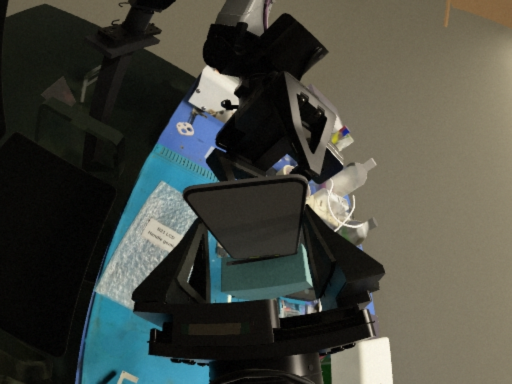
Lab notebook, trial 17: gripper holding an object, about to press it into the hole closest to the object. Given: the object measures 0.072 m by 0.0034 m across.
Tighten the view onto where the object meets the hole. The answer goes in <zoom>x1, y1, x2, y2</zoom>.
<zoom>110, 100, 350, 340</zoom>
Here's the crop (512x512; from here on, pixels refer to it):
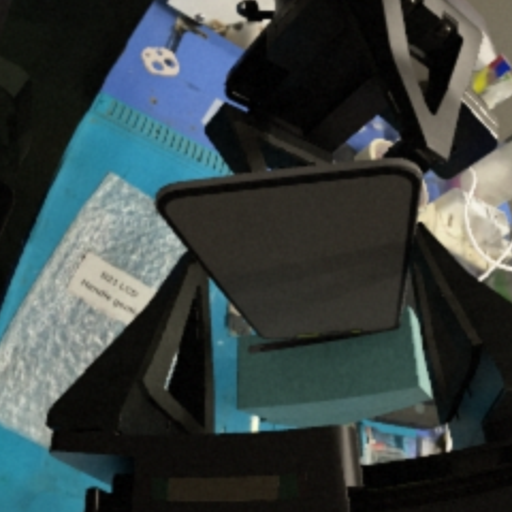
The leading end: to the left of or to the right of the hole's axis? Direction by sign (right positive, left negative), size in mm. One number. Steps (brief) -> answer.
Leading end at [329, 333], hole at [320, 338]
Gap along the axis ≈ 7.9 mm
Pushed straight in, it lands at [334, 337]
Its miss has a component of 14.5 px right
Scale that way ≈ 1.79 px/mm
Offset = 14.5 / 1.79 = 8.1 mm
Final answer: 8.1
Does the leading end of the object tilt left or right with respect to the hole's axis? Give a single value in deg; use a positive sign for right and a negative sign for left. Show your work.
Leading end at [329, 333]
50 mm back along its center line: [319, 301]
If it were straight, that would be at [289, 298]
The difference has a component of 28.4 px right
At about 2.22 px/mm, that's 28.4 / 2.22 = 12.8 mm
Its rear end leans asin(12.8 / 50) = 15° that way, so its leading end points left
Final answer: -15
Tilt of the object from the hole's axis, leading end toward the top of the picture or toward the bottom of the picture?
Up
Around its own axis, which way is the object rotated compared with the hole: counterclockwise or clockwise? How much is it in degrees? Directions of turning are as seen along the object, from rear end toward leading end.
0 degrees
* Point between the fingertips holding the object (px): [303, 248]
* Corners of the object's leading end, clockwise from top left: [270, 334], [389, 323], [390, 330], [270, 340]
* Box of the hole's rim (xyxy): [259, 323, 387, 351]
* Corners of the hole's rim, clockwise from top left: [259, 344], [386, 323], [387, 330], [259, 351]
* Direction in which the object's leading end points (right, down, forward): [0.12, 0.52, 0.84]
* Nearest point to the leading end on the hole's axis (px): [314, 334]
